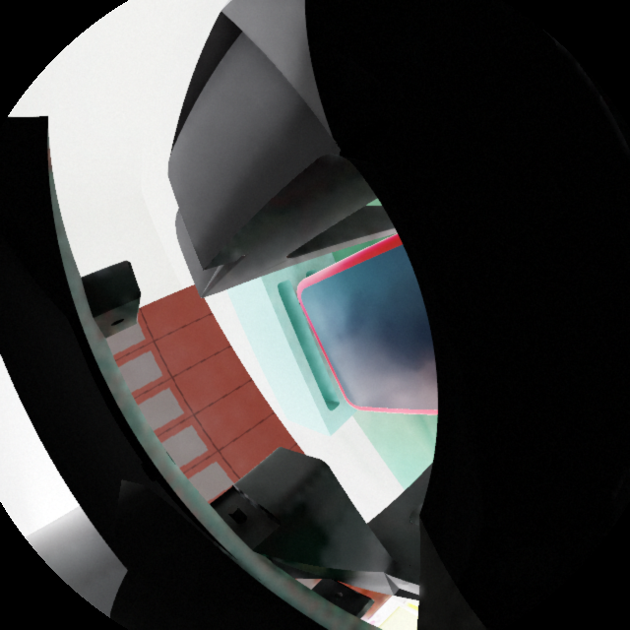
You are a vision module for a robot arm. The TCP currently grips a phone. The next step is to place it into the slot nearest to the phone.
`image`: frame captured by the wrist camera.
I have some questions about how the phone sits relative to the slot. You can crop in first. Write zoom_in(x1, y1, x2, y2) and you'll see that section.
zoom_in(230, 250, 440, 460)
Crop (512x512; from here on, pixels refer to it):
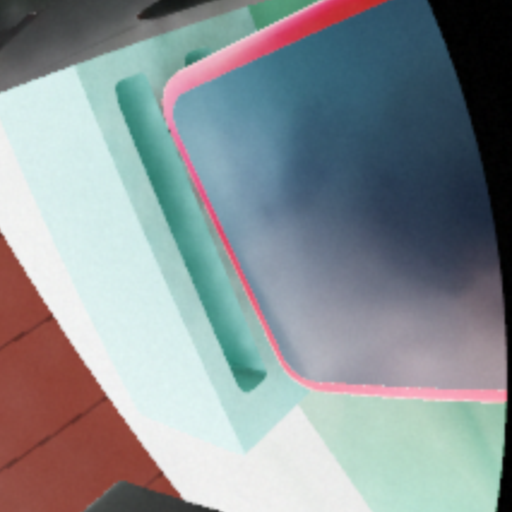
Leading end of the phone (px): (232, 243)
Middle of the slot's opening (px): (195, 245)
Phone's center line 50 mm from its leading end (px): (411, 216)
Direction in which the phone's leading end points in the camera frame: [-0.62, 0.19, 0.76]
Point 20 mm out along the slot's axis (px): (253, 246)
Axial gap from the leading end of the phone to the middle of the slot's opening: 5 mm
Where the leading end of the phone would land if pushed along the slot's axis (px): (219, 243)
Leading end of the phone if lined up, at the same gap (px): (209, 245)
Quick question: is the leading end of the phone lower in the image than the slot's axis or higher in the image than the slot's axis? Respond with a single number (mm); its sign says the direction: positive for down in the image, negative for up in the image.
-1
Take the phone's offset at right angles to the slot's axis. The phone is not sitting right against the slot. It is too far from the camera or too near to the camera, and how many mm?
Too far from the camera, by 7 mm.
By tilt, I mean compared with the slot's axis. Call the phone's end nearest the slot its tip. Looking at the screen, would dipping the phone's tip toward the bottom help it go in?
No
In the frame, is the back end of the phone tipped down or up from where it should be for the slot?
up
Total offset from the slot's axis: 7 mm
